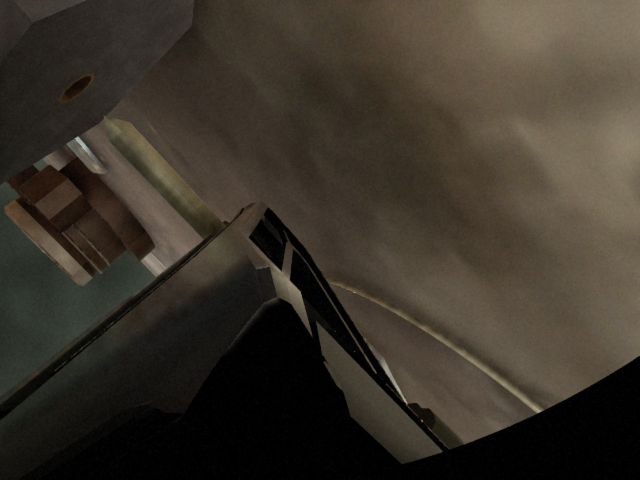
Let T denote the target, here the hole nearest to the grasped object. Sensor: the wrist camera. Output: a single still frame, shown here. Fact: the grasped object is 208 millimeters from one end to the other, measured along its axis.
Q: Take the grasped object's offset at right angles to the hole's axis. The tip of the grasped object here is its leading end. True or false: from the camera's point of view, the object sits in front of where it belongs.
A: False
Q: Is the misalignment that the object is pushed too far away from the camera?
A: Yes
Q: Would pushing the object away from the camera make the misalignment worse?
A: Yes
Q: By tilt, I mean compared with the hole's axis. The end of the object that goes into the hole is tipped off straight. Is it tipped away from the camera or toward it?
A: toward
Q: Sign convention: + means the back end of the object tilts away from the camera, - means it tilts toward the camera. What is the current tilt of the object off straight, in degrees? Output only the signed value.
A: +15
